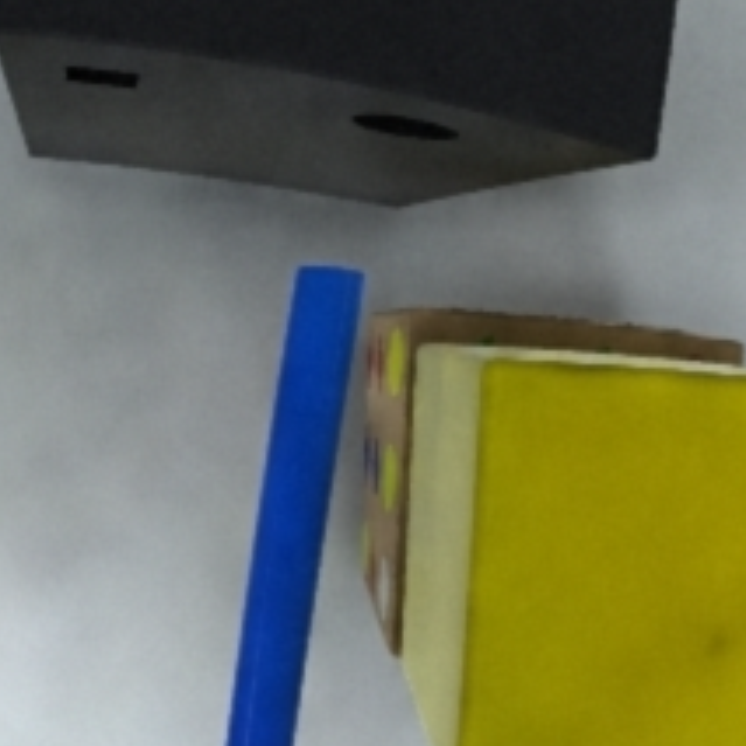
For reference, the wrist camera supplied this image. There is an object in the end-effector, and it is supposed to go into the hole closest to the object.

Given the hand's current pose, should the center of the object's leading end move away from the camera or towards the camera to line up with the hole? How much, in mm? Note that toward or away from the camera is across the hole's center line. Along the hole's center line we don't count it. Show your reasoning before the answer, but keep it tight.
Leading end at (330, 270), hole at (405, 127)
Gap along the axis ≈ 18.5 mm
Pushed straight in, it lands at (355, 116)
Its miss has a component of 2.7 px towards the camera
Scale that way ≈ 1.71 px/mm
Offset = 2.7 / 1.71 = 1.6 mm
Final answer: 1.6 mm away
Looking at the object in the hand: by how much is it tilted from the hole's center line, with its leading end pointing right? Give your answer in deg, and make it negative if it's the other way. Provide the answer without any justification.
0
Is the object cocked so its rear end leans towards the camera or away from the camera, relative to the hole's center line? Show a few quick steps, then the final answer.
If it were straight, the object would be seen about 87° from end-on
It's seen about 79° from end-on
Its rear end leans 87 - 79 = 8° towards the camera, so its leading end points away from the camera
Final answer: towards
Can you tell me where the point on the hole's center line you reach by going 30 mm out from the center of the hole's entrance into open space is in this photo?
(366, 375)
